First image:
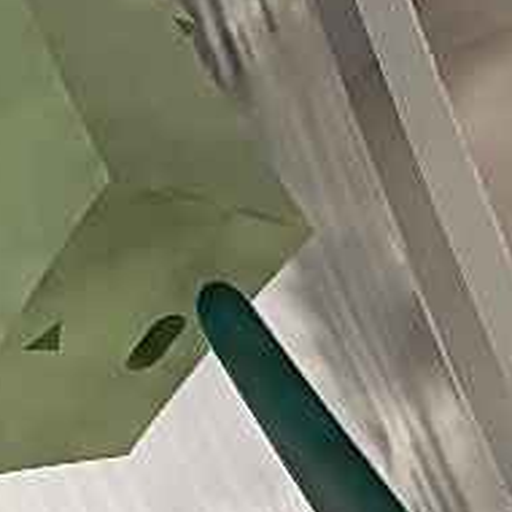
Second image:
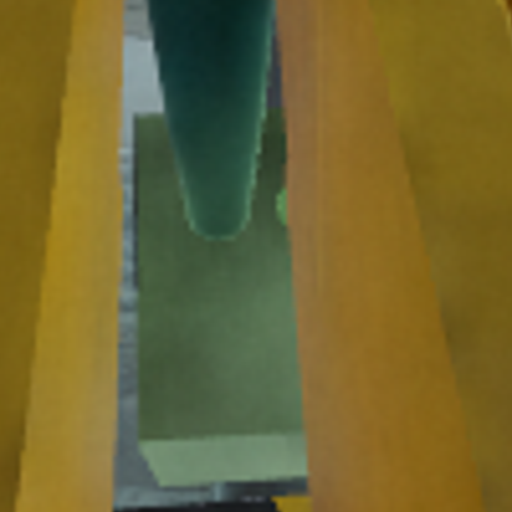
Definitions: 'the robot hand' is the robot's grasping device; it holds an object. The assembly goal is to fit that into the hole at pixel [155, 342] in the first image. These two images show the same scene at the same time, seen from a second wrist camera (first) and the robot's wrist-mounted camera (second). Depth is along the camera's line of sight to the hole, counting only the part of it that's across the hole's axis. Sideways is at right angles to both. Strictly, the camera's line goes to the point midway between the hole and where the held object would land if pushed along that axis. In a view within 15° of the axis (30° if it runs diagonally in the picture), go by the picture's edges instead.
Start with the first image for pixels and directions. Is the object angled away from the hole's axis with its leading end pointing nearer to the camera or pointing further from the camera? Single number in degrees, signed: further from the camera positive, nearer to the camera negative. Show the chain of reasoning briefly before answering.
Leading end at (207, 289)
20 mm back along its center line: (319, 455)
If it were straight, that would be at (314, 455)
The difference has a component of 3.4 px further from the camera
At about 3.6 px/mm, that's 3.4 / 3.6 = 0.9 mm
Its back end leans asin(0.9 / 20) = 3° that way, so its leading end points nearer to the camera
Final answer: -3

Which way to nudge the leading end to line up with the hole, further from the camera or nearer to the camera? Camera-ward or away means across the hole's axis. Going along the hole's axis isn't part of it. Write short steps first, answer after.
The first image: leading end at (207, 289), hole at (155, 342)
The second image: leading end at (218, 224), hole at (320, 204)
Let g be the gap along the axis, d the offset away from the first image's camera, and s the offset to the right in the first image
s ≈ 6.9 mm
In the first image it looks -1.6 mm out along the axis: 0.86 g + 0.51 d - 0.02 s = -1.6
In the second image it looks -3.2 mm out along the axis: 0.24 g + 0.91 d + 0.33 s = -3.2
Solving: g = 2.2 mm, d = -6.6 mm
Final answer: Further
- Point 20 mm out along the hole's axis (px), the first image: (251, 500)
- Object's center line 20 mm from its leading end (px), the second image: (215, 151)
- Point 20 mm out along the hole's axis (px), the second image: (330, 143)
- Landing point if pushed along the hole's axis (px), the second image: (219, 230)
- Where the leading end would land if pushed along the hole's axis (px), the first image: (198, 272)
